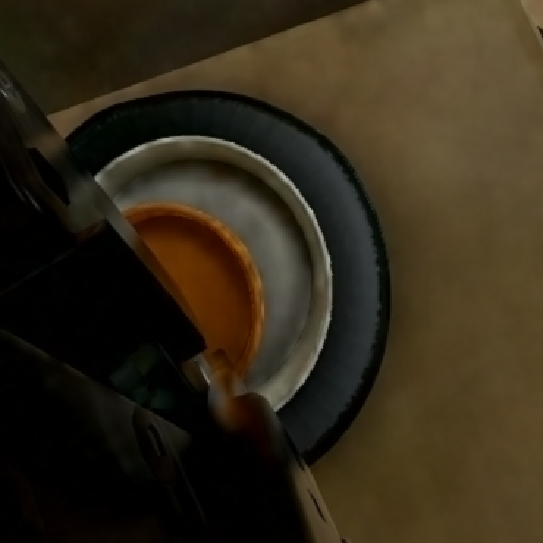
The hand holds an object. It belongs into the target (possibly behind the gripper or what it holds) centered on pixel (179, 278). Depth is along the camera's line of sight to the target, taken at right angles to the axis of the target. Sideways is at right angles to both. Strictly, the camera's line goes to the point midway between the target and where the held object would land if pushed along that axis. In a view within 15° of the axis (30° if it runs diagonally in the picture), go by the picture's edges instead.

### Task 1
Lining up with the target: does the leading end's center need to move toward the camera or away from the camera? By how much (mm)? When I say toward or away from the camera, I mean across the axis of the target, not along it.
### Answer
4 mm toward

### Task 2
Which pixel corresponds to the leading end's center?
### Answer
[171, 301]

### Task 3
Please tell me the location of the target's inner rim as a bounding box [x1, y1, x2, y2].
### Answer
[57, 142, 323, 428]

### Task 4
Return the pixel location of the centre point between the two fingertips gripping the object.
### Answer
[205, 390]

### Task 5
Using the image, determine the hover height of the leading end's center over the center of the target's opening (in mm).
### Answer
5

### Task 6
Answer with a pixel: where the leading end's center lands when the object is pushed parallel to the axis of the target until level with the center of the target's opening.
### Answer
[176, 298]
